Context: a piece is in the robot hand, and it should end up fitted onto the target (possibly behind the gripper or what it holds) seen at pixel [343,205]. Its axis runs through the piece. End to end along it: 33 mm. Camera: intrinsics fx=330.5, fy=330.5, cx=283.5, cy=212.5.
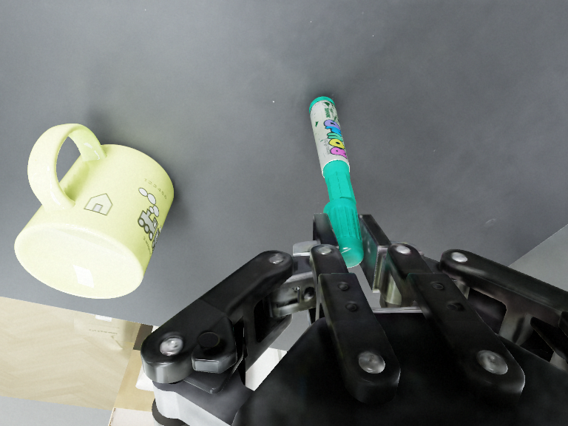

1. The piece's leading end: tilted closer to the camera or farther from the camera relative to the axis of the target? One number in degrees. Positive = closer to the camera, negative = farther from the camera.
1

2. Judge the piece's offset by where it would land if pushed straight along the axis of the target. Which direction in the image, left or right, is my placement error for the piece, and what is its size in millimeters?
Left, 2.6 mm

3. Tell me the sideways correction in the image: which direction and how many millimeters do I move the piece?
Right, 2.6 mm

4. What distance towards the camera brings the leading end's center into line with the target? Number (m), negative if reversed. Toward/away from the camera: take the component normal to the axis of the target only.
0.0015
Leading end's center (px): (339, 210)
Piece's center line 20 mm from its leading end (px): (344, 238)
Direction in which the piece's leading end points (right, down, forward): [0.01, -0.69, 0.73]
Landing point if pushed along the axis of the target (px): (339, 208)
